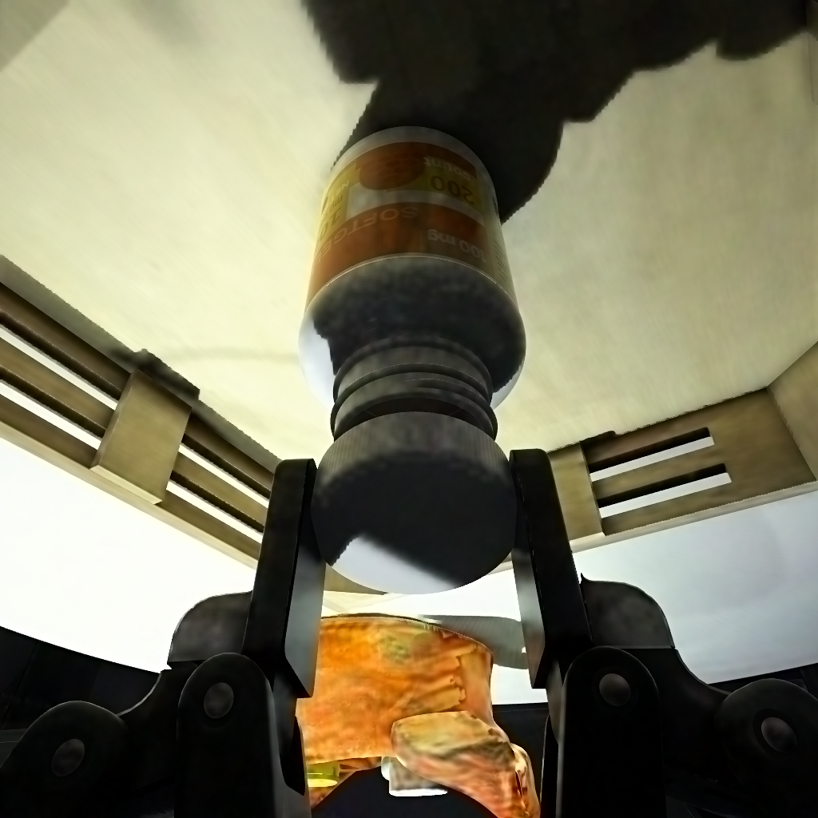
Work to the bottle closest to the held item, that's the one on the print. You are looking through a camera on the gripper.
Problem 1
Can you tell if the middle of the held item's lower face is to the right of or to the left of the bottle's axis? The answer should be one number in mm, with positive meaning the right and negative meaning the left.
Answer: 0

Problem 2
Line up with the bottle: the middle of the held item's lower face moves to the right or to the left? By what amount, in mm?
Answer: 0 mm

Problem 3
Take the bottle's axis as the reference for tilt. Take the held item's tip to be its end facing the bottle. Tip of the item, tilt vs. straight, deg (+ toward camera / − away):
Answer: -13°

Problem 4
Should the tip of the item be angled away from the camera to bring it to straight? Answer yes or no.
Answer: no

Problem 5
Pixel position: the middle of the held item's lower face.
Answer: [414, 490]

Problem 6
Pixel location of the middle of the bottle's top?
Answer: [413, 446]

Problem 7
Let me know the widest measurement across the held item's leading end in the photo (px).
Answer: 198

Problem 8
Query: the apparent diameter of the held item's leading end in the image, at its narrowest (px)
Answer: 143

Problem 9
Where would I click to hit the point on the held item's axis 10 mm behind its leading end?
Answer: [414, 527]

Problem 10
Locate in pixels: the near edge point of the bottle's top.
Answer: [412, 391]

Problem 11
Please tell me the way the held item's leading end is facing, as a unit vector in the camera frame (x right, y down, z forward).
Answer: [-0.01, -0.59, 0.81]

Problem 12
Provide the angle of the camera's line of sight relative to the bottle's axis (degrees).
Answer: 53

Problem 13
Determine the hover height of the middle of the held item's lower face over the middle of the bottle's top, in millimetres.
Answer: 12

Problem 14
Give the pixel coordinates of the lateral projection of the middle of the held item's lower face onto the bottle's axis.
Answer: [414, 491]

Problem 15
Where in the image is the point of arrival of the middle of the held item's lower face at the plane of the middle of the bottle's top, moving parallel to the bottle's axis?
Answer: [413, 445]
